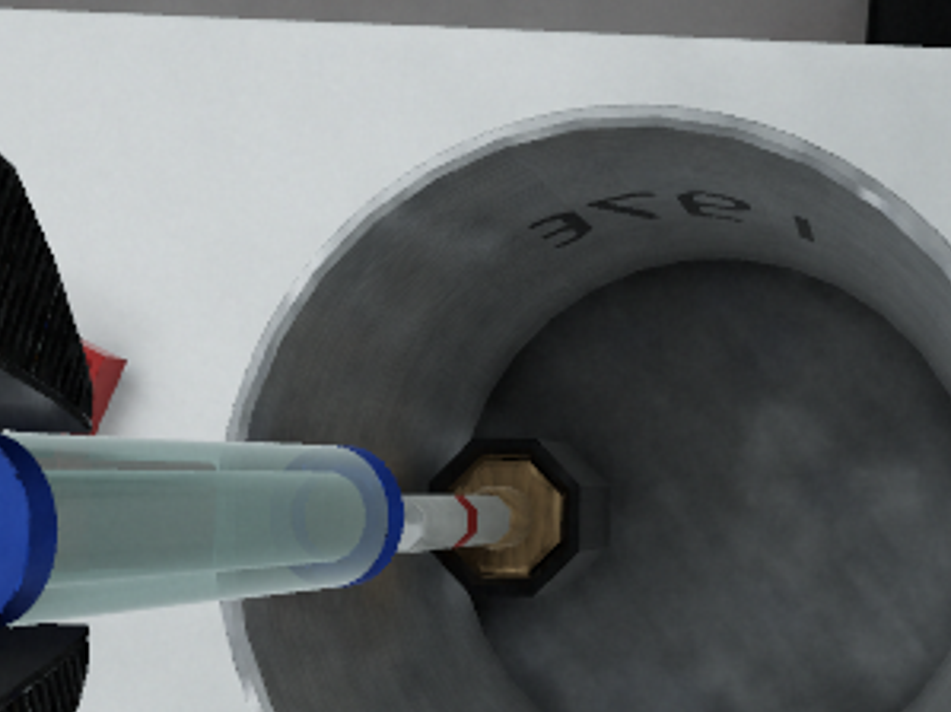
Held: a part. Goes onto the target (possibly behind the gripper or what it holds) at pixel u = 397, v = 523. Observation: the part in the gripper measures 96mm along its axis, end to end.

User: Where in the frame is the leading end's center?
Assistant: (344, 515)

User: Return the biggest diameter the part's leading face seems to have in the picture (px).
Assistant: 140

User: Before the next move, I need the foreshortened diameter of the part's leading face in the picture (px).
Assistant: 118

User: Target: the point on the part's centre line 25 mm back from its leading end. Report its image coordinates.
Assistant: (268, 518)

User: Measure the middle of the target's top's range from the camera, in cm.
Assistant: 29.1 cm

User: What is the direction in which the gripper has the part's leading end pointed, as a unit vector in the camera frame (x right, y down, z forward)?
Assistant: [0.41, 0.02, 0.91]

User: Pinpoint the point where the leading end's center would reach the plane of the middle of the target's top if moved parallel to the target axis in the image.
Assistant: (370, 514)

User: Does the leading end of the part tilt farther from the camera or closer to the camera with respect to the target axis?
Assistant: closer

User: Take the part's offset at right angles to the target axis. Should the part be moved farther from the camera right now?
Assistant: No

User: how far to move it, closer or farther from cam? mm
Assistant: closer, 6 mm
